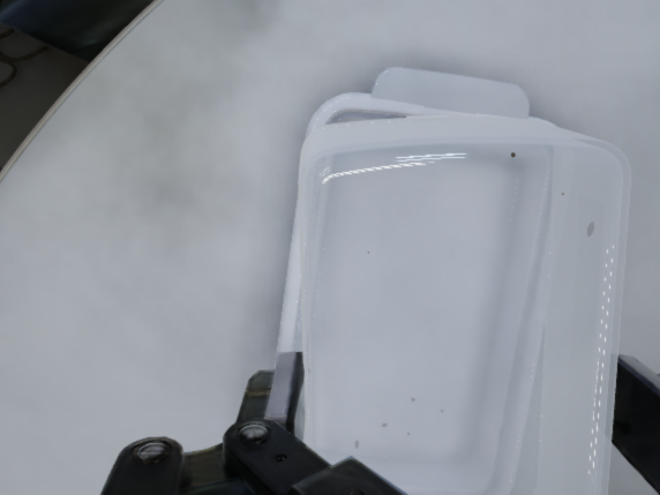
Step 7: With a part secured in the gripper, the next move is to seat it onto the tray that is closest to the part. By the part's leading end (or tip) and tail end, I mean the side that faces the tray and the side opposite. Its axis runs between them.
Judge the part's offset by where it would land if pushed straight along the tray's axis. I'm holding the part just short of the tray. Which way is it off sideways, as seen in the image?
Right.
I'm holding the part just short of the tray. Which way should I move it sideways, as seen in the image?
Left.
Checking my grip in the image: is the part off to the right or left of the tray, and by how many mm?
Right, 0.8 mm
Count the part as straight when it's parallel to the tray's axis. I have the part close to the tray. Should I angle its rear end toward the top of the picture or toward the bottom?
Top
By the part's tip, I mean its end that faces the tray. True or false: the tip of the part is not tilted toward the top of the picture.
False
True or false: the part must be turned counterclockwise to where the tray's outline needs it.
False
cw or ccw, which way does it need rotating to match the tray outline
cw
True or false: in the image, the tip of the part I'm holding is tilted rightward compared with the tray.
True
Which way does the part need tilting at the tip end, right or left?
Left
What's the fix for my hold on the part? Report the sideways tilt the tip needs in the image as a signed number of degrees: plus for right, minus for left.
-7°
